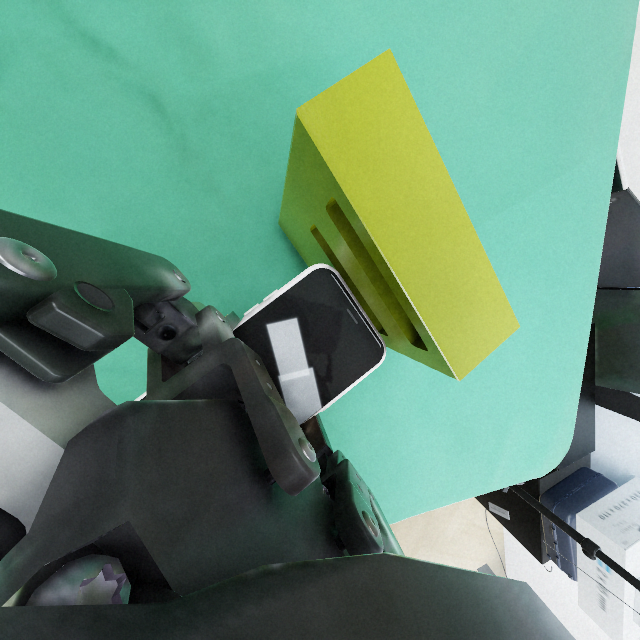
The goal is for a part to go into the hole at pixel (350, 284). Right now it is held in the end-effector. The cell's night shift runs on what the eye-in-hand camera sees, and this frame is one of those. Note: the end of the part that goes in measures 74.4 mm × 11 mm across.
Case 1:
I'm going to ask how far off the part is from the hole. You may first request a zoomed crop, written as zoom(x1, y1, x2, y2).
zoom(230, 170, 500, 440)
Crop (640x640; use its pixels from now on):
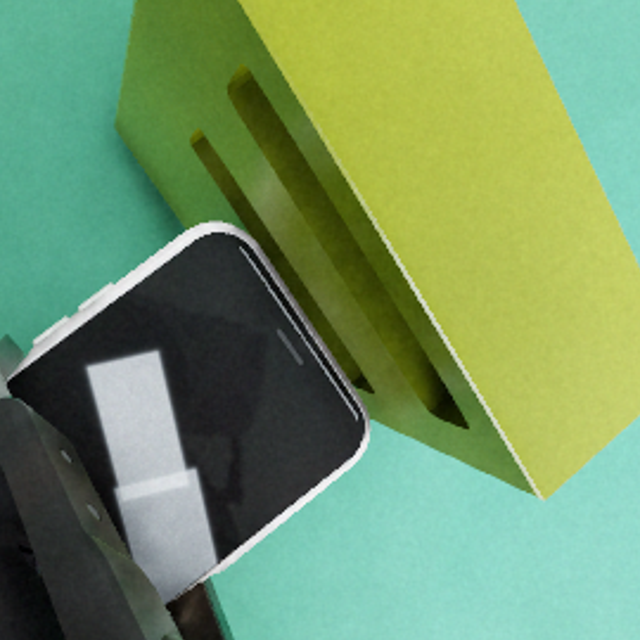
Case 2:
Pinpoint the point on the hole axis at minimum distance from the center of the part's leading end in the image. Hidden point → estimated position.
[278, 276]
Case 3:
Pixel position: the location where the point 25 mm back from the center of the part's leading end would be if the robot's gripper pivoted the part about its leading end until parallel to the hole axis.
[232, 385]
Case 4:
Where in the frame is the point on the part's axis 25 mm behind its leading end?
[231, 384]
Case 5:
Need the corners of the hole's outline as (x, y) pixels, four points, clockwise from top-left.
[198, 125], [378, 396], [351, 386], [187, 142]
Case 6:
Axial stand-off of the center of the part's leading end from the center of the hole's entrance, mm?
2.0 mm
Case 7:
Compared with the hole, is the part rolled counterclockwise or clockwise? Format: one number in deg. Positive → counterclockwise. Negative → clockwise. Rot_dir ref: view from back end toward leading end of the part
0
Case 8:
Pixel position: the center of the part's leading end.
[308, 325]
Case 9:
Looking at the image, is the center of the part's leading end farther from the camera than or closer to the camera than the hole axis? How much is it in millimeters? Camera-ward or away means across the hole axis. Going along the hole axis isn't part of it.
5.7 mm farther
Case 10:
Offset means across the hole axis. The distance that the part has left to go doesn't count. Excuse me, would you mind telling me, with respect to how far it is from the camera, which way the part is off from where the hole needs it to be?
Too far from the camera
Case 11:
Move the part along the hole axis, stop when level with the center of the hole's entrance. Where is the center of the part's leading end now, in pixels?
[314, 320]
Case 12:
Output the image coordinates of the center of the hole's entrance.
[284, 271]
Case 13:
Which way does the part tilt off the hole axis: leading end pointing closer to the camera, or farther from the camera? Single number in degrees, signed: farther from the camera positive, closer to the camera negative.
-3
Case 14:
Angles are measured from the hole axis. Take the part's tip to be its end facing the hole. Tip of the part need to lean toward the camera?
No
